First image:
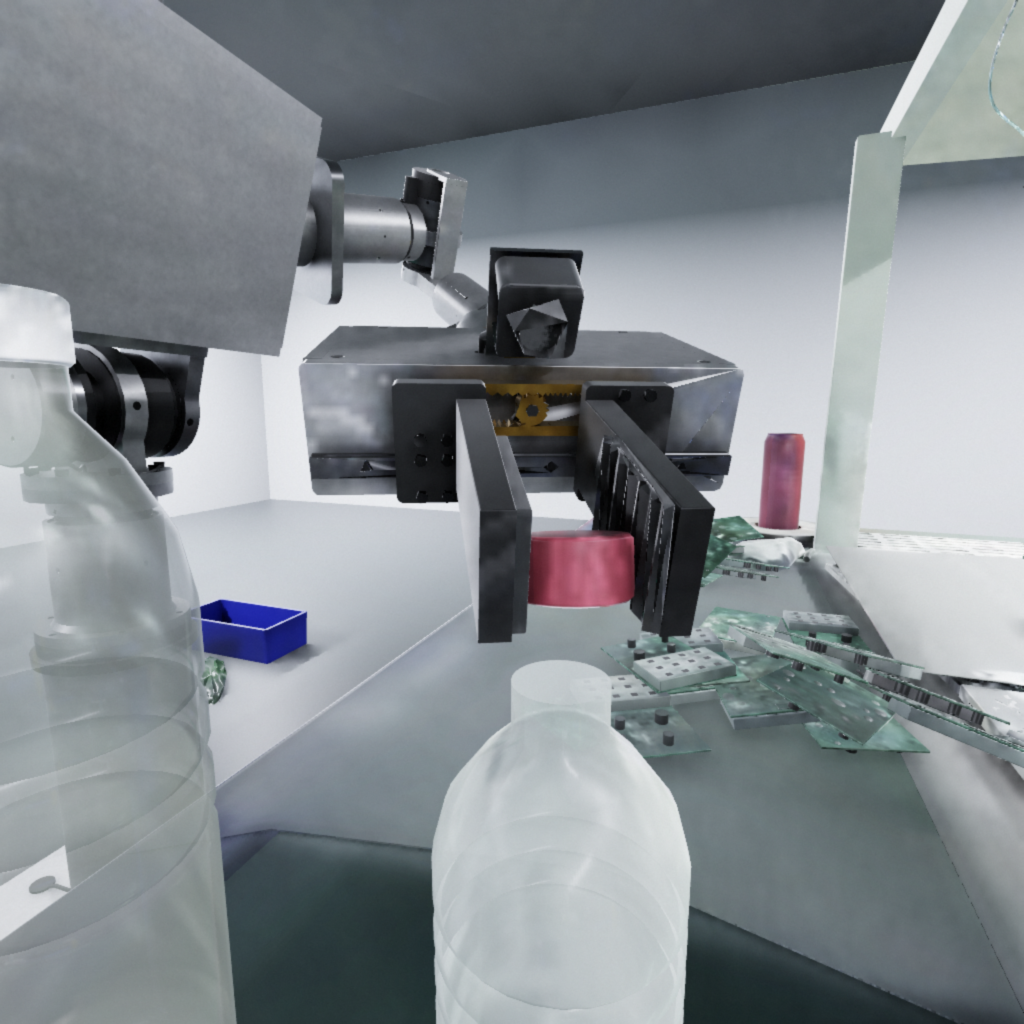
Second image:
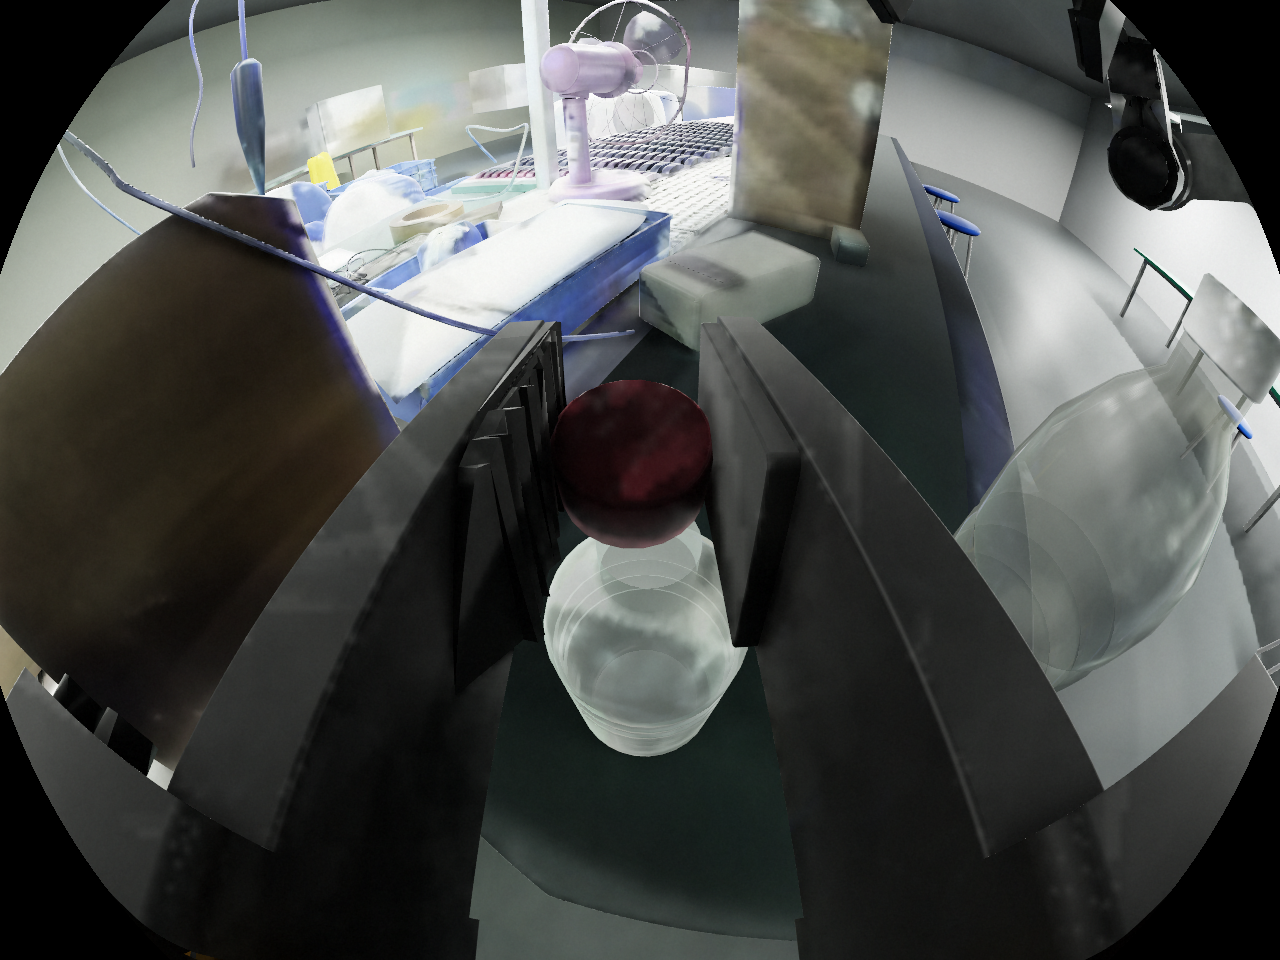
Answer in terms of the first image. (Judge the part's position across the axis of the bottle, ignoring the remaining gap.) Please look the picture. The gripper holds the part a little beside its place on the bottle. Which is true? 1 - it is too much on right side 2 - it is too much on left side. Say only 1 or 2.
1
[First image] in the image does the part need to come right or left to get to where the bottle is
left
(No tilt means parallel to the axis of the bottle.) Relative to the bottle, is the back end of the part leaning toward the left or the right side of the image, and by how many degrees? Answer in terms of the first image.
Toward the left side, 2 degrees
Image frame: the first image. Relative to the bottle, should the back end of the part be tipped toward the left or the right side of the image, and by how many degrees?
Toward the right side, 2 degrees
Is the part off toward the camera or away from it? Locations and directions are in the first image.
away
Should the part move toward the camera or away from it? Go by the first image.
toward
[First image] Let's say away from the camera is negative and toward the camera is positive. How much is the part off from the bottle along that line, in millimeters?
-1.1 mm
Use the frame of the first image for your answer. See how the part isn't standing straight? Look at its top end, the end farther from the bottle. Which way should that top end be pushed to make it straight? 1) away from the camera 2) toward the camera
2
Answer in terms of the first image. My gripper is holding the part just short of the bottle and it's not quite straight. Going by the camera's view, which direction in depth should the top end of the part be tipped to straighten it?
Toward the camera
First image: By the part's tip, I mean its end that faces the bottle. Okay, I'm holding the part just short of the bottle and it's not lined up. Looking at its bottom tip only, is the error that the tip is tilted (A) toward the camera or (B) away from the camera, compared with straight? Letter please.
A
